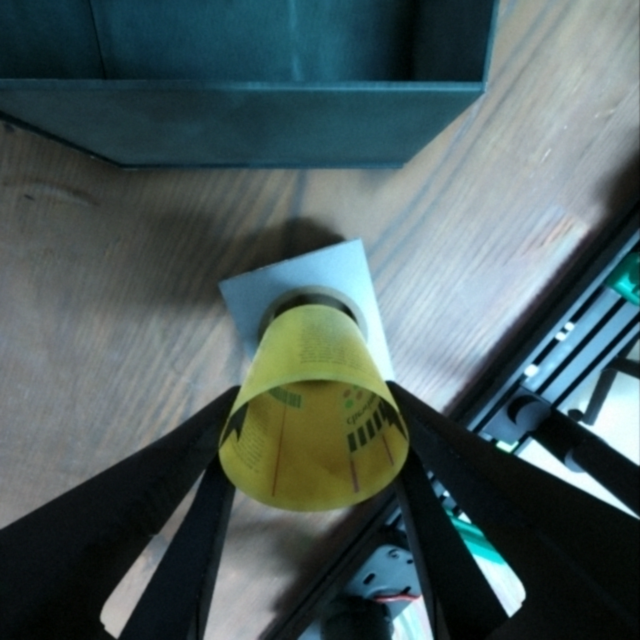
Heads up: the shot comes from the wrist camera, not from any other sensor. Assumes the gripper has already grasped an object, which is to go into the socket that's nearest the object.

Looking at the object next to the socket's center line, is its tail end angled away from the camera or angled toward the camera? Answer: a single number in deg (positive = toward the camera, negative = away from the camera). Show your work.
If it were straight, the object would be seen about 23° from end-on
It's seen about 29° from end-on
Its tail end leans 29 - 23 = 6° away from the camera, so its leading end points toward the camera
=> -6
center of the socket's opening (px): (313, 338)
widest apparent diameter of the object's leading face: 91 px
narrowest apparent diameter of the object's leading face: 78 px
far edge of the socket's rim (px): (313, 380)
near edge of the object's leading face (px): (312, 303)
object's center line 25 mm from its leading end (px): (313, 375)
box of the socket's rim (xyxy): [265, 293, 360, 379]
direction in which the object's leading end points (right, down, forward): [-0.04, -0.38, 0.92]
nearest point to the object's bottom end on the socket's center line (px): (313, 345)
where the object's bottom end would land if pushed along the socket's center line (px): (312, 339)
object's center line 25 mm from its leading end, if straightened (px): (312, 369)
